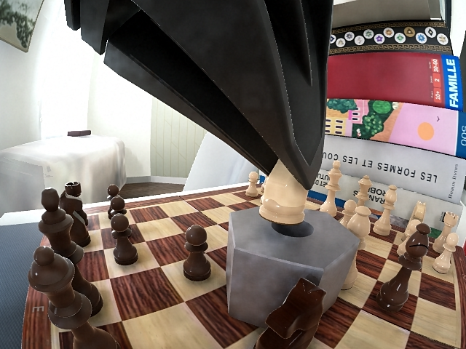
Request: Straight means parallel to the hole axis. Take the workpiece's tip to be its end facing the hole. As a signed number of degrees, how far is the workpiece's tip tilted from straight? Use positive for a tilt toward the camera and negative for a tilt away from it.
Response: +5°
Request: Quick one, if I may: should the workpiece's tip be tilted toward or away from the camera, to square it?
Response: Away
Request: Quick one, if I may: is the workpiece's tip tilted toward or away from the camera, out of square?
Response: Toward
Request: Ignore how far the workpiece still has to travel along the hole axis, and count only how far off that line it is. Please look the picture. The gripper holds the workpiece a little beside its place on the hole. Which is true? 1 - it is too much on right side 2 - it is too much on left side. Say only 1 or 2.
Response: 2
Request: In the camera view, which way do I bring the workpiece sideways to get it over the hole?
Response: To the right
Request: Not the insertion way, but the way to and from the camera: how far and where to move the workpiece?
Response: 4.9 mm farther from the camera
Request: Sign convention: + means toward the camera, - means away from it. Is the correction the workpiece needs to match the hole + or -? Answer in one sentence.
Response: The correction is -.
